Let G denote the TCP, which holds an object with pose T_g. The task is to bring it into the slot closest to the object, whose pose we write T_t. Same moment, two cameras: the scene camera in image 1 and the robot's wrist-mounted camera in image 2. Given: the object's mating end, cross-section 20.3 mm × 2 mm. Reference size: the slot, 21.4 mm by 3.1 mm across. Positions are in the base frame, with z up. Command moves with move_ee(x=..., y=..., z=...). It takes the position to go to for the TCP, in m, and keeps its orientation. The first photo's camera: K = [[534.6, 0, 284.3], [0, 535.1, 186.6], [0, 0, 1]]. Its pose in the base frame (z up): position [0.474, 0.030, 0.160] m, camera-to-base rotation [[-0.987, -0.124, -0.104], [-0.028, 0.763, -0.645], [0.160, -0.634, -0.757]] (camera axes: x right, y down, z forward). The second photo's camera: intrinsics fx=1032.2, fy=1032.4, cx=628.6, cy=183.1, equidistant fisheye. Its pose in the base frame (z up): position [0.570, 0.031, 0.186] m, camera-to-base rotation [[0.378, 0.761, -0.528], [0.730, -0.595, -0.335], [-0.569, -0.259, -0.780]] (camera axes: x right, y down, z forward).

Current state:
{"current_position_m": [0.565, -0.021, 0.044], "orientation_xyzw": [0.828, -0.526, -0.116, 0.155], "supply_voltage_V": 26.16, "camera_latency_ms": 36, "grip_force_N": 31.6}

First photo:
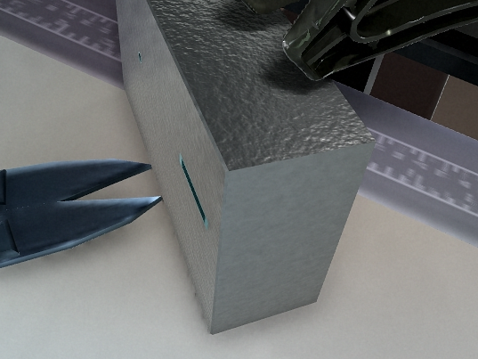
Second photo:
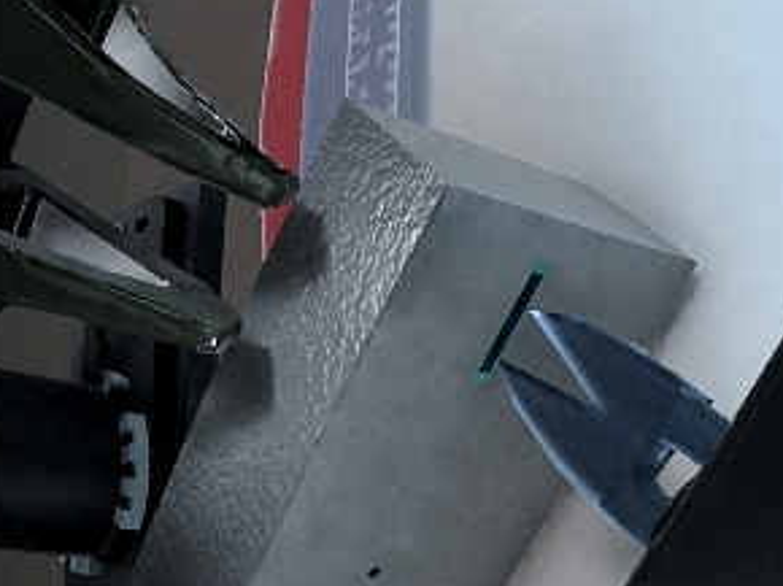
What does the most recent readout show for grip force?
31.6 N
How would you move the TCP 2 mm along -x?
move_ee(x=0.563, y=-0.021, z=0.044)
